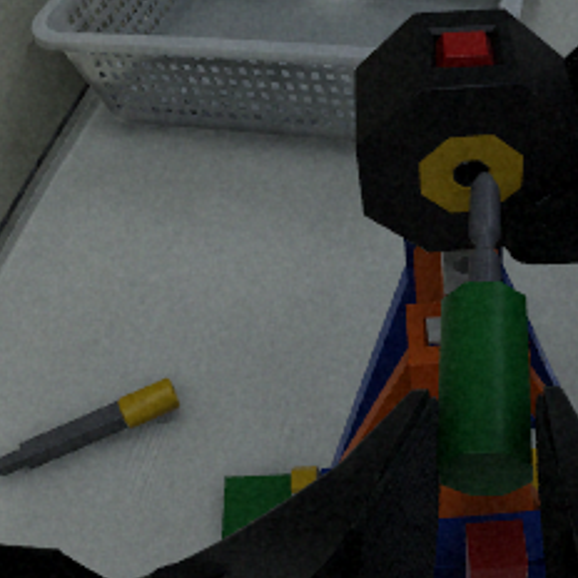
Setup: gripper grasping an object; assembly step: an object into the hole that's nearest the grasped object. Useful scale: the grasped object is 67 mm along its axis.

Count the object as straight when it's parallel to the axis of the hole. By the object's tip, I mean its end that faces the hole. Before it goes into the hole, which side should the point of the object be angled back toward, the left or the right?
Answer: It should be angled back toward the left.
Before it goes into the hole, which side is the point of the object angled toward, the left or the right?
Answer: It's angled toward the right.
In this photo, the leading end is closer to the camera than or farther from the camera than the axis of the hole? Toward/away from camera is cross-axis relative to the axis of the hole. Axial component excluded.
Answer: Closer
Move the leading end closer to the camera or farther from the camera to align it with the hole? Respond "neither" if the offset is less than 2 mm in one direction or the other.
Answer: Farther
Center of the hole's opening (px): (471, 174)
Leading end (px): (484, 176)
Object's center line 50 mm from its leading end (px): (485, 385)
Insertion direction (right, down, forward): [-0.14, -0.74, 0.65]
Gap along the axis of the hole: 8 mm
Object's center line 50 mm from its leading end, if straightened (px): (520, 380)
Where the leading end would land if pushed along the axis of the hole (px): (480, 149)
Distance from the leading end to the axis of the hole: 7 mm
